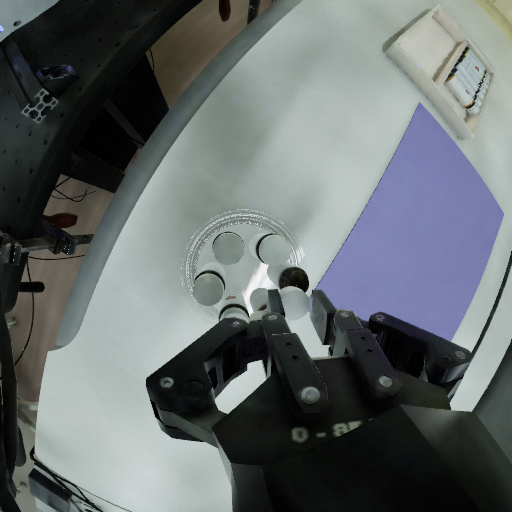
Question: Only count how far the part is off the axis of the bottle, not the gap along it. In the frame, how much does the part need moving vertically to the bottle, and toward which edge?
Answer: 10 mm, toward the top edge

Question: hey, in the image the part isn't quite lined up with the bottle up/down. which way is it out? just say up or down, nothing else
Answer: down

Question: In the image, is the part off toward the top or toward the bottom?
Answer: Bottom

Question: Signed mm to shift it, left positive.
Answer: -8 mm

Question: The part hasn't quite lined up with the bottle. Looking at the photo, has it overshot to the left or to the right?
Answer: It has overshot to the left.

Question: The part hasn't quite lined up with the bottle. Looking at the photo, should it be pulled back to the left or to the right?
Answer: It should be pulled back to the right.
